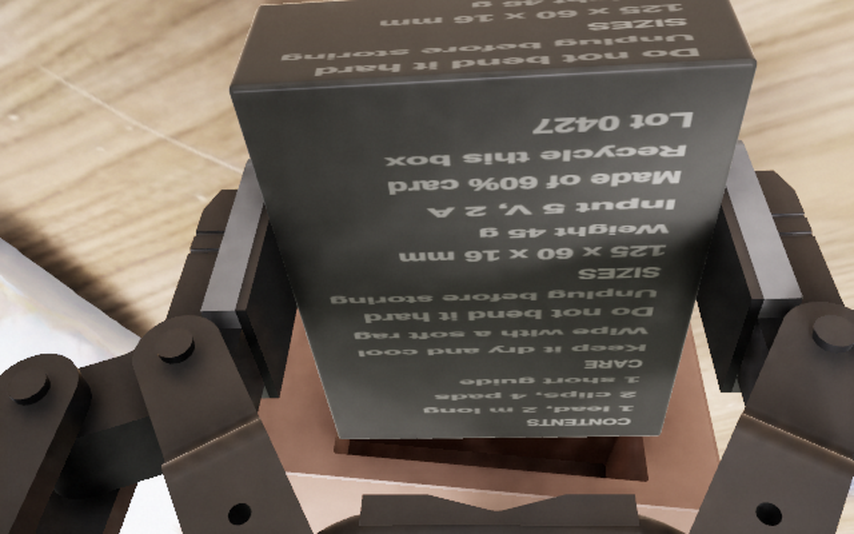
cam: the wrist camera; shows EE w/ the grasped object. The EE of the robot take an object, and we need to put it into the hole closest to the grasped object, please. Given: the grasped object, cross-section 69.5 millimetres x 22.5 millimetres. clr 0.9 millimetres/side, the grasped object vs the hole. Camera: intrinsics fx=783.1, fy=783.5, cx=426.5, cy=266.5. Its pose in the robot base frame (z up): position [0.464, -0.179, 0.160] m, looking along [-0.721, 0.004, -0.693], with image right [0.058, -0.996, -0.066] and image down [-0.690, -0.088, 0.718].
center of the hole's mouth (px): (491, 421)
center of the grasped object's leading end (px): (496, 394)
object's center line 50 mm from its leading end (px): (491, 239)
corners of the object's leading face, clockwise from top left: (349, 357), (645, 351), (661, 437), (338, 440)
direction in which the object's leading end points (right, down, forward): [0.08, 0.68, 0.73]
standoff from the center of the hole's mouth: 10.2 mm
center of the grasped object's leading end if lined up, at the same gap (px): (496, 396)
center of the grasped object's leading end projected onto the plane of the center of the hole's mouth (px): (490, 419)
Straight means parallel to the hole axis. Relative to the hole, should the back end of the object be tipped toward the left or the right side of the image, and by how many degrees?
Toward the right side, 8 degrees
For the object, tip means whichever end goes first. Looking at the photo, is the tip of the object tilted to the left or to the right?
To the right.
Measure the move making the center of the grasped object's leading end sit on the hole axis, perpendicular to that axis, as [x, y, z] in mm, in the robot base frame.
[0.0, -0.2, 0.4]
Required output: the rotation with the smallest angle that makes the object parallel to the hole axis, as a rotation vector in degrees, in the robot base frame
[0, 2, -8]
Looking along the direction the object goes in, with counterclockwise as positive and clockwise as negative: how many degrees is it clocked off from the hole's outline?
2°
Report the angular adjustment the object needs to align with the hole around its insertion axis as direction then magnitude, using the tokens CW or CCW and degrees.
CW 2
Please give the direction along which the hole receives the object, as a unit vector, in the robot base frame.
[-1.00, 0.00, 0.00]
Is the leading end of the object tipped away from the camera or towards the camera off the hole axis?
away
